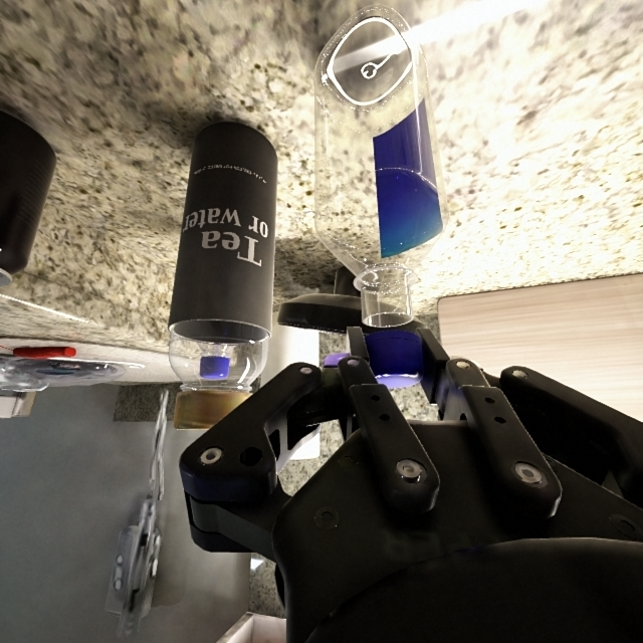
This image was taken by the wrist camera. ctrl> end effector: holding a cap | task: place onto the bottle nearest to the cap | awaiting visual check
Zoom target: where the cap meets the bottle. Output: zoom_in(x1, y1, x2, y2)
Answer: zoom_in(340, 290, 460, 410)
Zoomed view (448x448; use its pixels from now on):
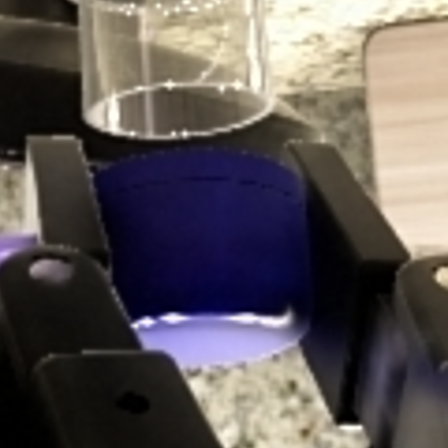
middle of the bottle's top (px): (178, 111)
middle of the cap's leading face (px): (186, 195)
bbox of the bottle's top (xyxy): [83, 80, 276, 137]
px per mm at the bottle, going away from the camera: 2.2
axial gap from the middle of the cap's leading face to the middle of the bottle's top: 11.1 mm
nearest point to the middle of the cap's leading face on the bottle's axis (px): (183, 192)
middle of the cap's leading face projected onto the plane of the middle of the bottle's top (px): (180, 114)
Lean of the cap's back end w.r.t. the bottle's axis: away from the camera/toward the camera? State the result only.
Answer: toward
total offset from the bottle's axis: 1.7 mm
